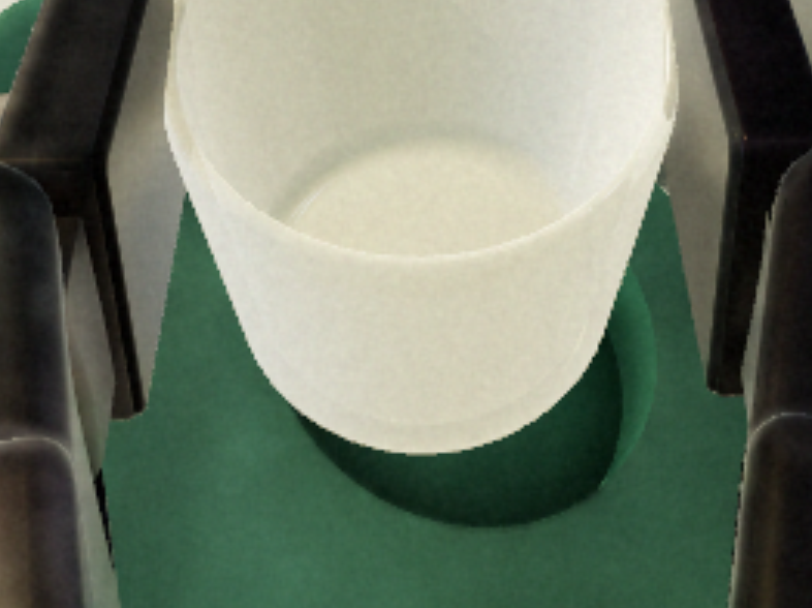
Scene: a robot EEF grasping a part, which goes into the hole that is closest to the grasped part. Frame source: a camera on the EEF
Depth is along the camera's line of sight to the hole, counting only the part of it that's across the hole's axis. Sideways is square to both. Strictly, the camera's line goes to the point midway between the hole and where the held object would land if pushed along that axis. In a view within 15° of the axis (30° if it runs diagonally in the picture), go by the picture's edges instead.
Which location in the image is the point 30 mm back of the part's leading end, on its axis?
(422,103)
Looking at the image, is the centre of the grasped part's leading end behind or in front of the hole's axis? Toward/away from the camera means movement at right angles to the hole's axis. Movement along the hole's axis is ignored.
in front
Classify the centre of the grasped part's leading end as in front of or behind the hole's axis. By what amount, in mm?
in front, 3 mm
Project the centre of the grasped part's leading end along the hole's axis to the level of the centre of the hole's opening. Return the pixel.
(407,322)
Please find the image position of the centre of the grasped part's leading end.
(426,288)
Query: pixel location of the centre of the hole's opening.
(468,327)
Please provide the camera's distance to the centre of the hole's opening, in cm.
16.8 cm
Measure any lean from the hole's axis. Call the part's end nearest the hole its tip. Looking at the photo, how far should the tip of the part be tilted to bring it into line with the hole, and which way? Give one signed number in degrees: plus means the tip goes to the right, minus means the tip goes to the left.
-14°
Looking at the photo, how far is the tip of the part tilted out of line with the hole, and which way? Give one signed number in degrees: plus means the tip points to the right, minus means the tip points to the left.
14°
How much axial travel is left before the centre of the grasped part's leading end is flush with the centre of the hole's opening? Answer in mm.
7 mm
